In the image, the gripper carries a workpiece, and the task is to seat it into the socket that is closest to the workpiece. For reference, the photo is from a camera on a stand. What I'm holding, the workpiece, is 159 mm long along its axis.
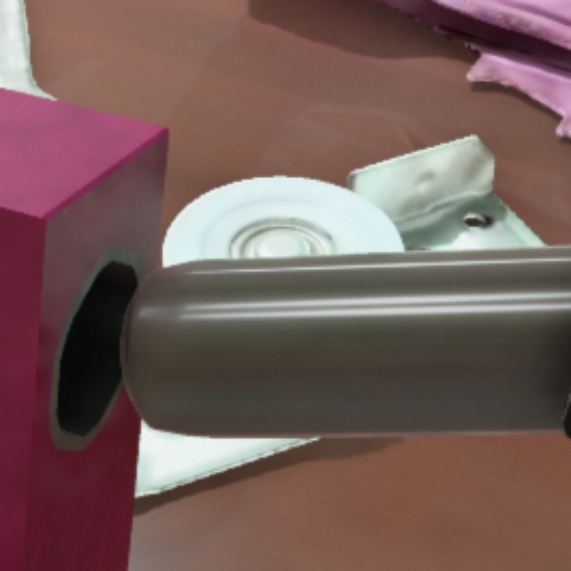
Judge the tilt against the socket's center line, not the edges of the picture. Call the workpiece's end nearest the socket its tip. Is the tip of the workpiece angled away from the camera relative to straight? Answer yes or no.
yes

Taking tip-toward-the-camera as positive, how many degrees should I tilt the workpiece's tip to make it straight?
4 degrees

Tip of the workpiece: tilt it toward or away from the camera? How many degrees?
Toward, 4°

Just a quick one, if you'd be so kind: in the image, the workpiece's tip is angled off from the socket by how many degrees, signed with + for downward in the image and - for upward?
+16°

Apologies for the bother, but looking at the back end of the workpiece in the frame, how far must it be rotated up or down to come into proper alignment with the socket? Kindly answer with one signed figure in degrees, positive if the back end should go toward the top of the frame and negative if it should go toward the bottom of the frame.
-16°

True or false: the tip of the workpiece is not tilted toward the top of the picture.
True

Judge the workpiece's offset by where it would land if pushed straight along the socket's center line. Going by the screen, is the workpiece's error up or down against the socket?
The error is up on the screen.

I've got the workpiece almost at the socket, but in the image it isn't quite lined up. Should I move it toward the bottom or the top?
bottom

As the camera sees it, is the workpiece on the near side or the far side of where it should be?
the near side

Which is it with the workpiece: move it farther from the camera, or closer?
Move it farther from the camera, 3.7 mm.
